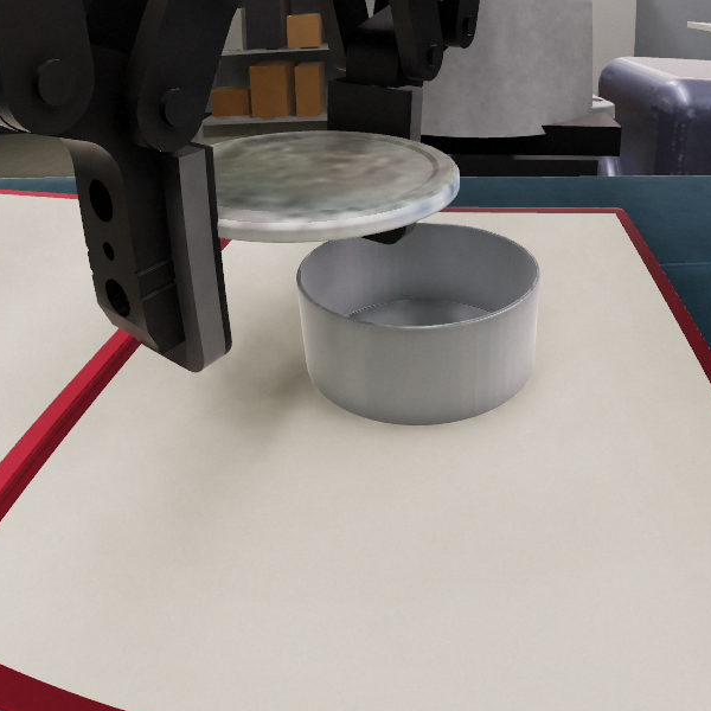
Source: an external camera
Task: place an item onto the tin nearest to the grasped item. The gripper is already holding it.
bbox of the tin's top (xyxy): [295, 221, 538, 327]

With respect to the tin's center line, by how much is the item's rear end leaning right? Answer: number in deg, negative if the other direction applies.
2

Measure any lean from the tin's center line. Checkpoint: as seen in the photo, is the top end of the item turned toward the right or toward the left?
right

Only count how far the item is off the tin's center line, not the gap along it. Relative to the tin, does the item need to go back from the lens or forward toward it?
Back from the lens, 18.2 mm.

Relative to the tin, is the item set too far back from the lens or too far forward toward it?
Too far forward toward the lens, 18.2 mm.
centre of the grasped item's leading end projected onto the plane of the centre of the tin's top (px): x=317, y=308

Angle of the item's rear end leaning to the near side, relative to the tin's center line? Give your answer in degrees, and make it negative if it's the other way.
1
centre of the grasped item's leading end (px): x=306, y=182

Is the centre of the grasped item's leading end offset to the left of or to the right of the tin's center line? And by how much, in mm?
left, 22.7 mm
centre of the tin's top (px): x=417, y=265
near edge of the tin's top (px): x=432, y=327
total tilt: 2°
